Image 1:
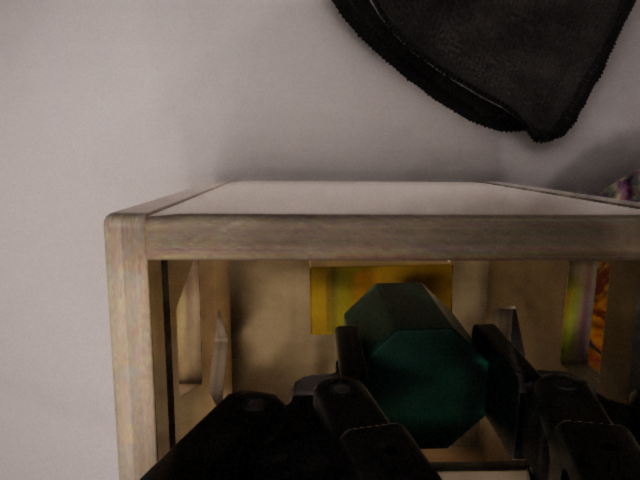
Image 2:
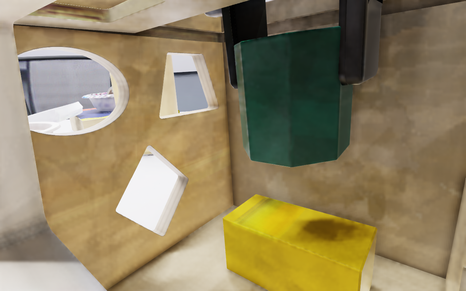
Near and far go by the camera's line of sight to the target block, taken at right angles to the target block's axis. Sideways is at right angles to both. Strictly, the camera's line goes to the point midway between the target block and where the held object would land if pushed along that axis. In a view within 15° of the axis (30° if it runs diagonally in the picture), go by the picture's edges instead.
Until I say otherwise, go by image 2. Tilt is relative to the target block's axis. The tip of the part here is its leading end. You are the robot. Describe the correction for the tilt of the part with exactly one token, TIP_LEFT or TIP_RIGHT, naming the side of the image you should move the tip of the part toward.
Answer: TIP_LEFT
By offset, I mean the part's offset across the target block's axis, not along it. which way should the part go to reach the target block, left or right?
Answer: right
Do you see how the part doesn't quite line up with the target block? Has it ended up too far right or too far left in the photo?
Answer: It's ended up too far left.
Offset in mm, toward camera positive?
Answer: 2.0 mm
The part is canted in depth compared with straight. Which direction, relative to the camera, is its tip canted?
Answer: Away from the camera
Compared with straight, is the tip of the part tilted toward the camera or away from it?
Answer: The tip is tilted 4° away from the camera.
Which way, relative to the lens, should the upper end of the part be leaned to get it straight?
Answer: Away from the lens
